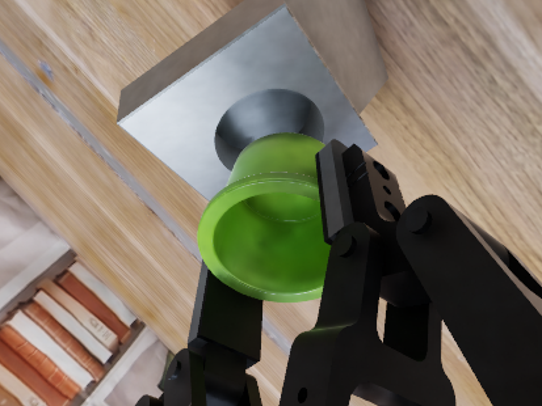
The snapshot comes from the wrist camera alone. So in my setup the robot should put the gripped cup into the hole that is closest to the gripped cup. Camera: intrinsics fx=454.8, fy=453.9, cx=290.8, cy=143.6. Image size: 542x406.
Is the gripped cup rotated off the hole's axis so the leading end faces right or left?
Right

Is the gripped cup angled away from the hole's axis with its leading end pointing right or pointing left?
Right

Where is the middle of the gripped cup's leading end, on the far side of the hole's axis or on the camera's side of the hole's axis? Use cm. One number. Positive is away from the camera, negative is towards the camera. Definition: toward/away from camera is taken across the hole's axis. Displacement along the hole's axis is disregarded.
+0.5

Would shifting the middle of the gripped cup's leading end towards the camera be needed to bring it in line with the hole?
Yes

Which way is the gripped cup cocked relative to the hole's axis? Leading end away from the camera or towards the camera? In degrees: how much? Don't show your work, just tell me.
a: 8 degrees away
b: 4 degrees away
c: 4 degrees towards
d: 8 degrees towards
a

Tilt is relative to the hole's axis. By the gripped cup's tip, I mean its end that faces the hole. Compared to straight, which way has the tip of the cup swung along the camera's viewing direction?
Away from the camera
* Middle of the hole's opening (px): (270, 137)
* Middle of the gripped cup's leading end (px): (288, 178)
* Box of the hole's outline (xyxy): [214, 89, 324, 180]
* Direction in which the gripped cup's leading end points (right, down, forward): [0.05, -0.54, 0.84]
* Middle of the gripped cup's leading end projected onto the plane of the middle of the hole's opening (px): (277, 146)
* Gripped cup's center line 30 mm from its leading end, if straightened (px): (309, 239)
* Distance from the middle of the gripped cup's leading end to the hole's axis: 0.5 cm
